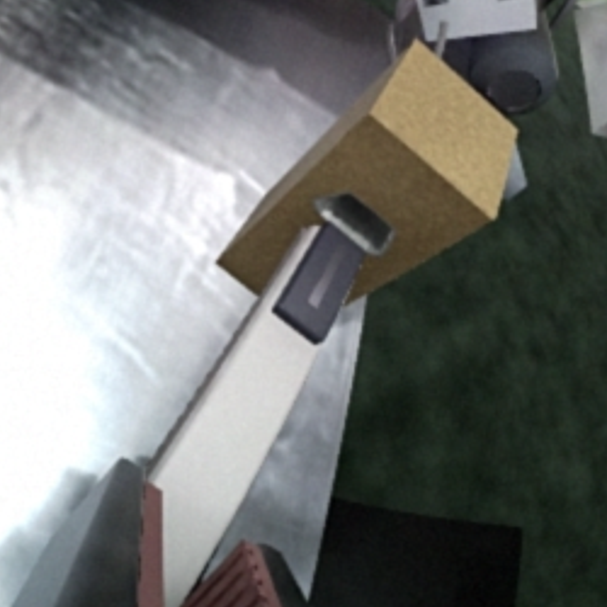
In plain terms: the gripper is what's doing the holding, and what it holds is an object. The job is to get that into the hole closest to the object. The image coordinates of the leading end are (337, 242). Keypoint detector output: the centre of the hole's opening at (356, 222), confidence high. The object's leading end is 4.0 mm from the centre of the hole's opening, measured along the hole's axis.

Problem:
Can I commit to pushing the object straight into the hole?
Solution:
No. Swing the object's tail end 7° away from the camera, pivoting on its leading end. Shift the object 1.7 mm right and 5.0 mm toward the camera. Then slide it straight in.
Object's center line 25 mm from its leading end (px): (294, 320)
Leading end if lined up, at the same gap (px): (350, 234)
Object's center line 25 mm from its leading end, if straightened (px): (288, 326)
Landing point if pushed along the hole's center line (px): (343, 231)
